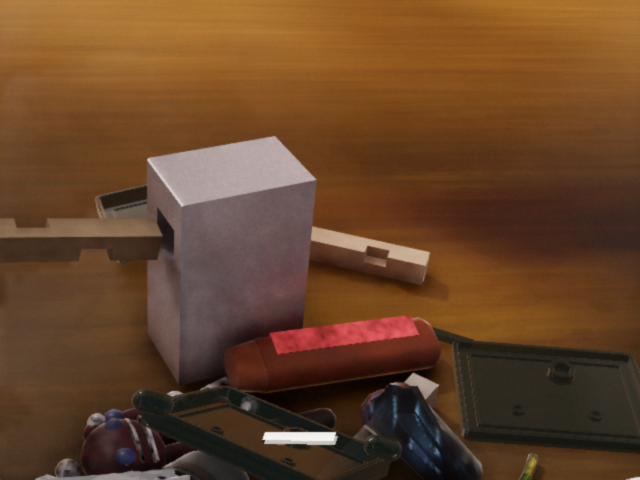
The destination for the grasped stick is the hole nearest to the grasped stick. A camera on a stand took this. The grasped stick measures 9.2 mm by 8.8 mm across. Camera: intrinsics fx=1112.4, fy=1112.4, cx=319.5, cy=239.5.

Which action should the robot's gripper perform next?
Swing the grasped stick's rear end 11 deg toward the bottom of the picture and 2 deg away from the viewer, pivoting on its leading end. Roll it 4 deg anticlockwise, as seen from its rear end. Shift the grasped stick 3.0 mm toward the viewer. Then push it straight in.
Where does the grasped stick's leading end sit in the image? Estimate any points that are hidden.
(155, 239)
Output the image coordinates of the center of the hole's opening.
(165, 237)
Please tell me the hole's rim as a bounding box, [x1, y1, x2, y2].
[157, 206, 174, 268]
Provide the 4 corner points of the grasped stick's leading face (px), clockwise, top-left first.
(154, 218), (162, 236), (157, 259), (149, 241)
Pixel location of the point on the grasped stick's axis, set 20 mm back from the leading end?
(90, 239)
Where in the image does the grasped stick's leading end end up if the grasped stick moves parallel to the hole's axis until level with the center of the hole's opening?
(162, 237)
